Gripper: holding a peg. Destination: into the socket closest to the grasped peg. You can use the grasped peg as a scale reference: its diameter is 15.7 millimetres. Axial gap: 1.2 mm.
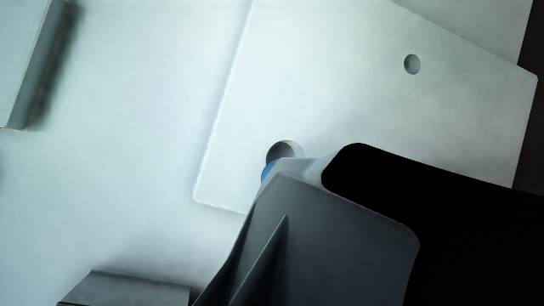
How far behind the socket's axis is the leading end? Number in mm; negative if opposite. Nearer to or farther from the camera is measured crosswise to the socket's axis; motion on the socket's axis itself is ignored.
-0.8
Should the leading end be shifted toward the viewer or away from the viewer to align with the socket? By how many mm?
0.8 mm away
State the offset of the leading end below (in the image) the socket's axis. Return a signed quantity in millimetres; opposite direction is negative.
7.4
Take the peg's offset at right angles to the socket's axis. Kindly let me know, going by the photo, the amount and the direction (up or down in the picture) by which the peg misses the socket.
Down, 7.4 mm
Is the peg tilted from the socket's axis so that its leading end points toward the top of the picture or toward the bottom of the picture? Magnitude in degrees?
2° up
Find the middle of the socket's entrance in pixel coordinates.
x=286, y=161
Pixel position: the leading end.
x=280, y=178
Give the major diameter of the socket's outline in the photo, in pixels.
42
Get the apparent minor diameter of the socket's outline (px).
40
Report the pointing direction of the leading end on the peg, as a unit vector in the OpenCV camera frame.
[-0.21, -0.05, 0.98]
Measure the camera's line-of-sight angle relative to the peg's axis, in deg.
17
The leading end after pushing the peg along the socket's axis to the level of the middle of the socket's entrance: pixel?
x=279, y=178
